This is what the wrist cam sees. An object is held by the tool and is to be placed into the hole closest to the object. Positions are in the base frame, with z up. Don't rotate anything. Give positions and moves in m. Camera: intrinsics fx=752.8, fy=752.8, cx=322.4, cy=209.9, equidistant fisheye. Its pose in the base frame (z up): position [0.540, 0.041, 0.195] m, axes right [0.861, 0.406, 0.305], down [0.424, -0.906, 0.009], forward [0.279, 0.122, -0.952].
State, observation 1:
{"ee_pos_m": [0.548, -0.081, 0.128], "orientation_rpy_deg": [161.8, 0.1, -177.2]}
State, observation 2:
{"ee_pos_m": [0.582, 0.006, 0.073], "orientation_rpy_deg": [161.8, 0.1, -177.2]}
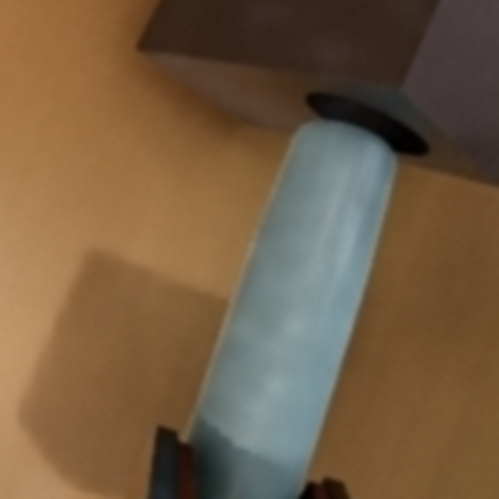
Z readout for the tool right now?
0.073
